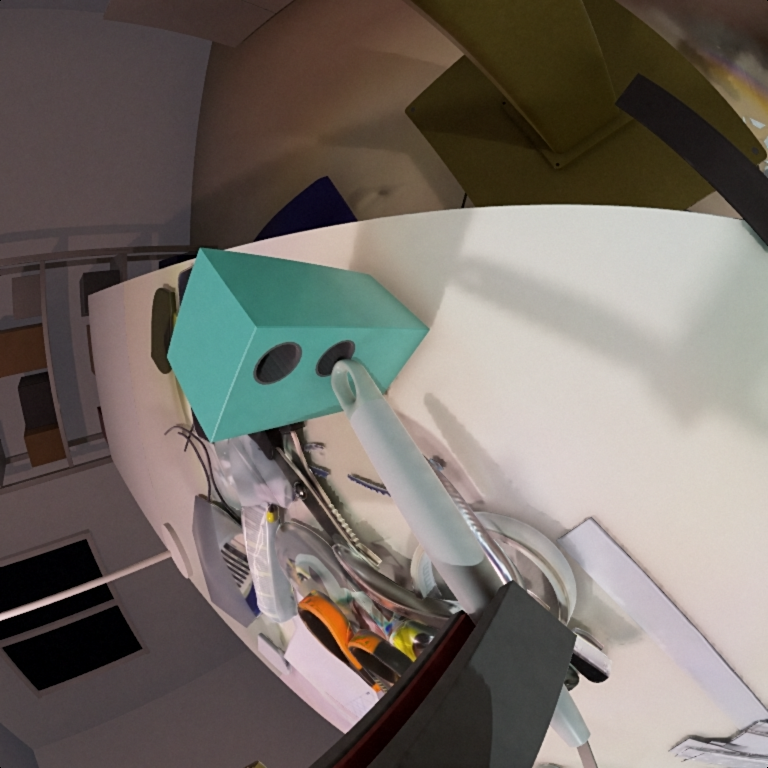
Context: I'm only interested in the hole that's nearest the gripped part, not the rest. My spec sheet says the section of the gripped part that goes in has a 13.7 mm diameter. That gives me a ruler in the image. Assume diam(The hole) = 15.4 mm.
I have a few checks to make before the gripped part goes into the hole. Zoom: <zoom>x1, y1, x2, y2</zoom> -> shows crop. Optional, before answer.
<zoom>260, 280, 460, 480</zoom>
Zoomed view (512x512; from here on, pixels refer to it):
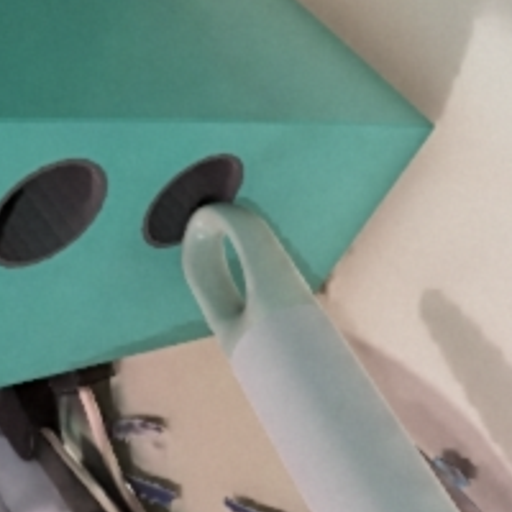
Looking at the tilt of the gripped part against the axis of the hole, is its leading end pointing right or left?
Right
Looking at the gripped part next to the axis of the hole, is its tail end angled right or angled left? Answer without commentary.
Left
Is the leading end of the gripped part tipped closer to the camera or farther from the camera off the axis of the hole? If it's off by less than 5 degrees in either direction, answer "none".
Farther
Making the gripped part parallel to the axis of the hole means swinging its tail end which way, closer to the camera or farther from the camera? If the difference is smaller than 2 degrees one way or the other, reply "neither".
Farther
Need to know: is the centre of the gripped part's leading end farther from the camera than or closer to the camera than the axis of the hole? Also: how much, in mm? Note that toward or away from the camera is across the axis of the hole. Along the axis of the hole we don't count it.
Farther, 2 mm
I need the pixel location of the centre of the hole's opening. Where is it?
(194, 202)
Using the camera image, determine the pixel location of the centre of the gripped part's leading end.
(205, 217)
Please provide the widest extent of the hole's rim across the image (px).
112 px
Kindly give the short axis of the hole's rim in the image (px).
54 px
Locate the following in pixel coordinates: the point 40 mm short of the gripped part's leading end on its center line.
(339, 439)
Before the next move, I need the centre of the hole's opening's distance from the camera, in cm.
13.2 cm
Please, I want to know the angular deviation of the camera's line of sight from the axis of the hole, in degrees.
60.9 degrees
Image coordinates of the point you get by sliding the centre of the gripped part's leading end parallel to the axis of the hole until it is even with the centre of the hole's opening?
(197, 207)
